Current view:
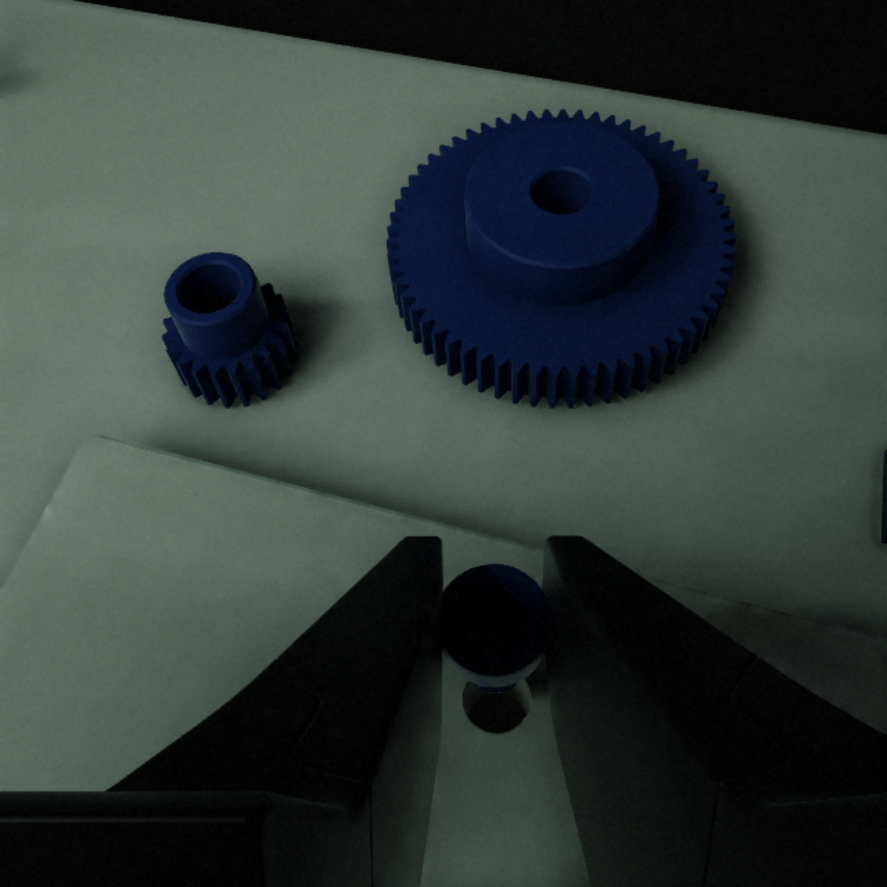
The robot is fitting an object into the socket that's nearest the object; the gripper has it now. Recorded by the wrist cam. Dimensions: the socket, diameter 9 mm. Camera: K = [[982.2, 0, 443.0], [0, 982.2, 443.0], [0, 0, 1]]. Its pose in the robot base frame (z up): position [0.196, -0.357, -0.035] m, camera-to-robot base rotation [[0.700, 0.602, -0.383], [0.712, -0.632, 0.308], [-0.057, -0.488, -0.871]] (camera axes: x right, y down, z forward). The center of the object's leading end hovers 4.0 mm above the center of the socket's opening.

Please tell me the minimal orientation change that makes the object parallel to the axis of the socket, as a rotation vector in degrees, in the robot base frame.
[-5, -5, 0]
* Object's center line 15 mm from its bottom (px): (494, 641)
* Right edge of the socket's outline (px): (530, 697)
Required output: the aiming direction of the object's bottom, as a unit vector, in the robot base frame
[-0.09, 0.08, -0.99]
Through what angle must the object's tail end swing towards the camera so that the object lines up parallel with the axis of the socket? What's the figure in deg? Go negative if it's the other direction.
-7
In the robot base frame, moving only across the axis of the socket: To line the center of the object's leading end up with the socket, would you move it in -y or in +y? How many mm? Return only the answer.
2.5 mm -y
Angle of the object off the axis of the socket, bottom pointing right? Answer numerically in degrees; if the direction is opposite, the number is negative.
0
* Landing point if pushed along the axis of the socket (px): (495, 671)
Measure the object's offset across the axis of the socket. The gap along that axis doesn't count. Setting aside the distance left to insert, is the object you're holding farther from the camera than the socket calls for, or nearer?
Farther
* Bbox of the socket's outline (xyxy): [463, 665, 530, 732]
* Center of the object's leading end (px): (494, 662)
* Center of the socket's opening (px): (496, 698)
